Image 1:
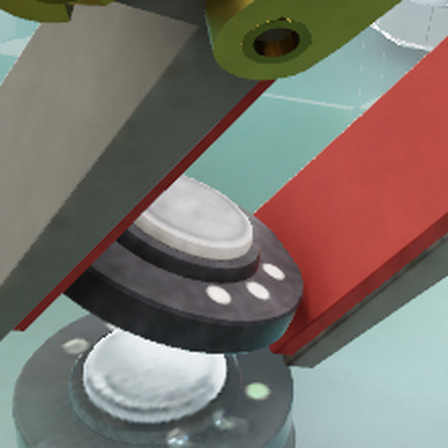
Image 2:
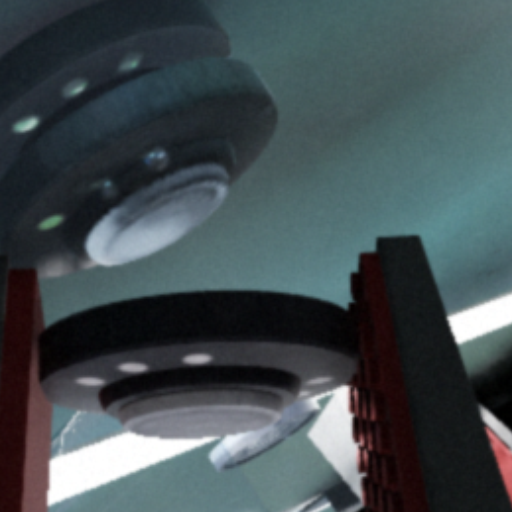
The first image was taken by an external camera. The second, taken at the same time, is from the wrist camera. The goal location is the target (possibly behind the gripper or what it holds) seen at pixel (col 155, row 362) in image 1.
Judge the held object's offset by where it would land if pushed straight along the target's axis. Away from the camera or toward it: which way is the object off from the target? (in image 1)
away
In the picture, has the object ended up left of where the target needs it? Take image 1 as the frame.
No
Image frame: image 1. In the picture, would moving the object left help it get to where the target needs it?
Yes
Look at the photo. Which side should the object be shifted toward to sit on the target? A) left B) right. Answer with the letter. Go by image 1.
A
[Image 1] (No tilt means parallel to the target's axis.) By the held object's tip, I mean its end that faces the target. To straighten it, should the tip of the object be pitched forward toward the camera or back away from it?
The tip should be pitched back away from the camera.
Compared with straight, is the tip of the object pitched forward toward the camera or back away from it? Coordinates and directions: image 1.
The tip is pitched forward toward the camera.
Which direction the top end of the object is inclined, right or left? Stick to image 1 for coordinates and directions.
It is inclined to the right.
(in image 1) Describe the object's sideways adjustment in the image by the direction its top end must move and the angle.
Left, 24.5°
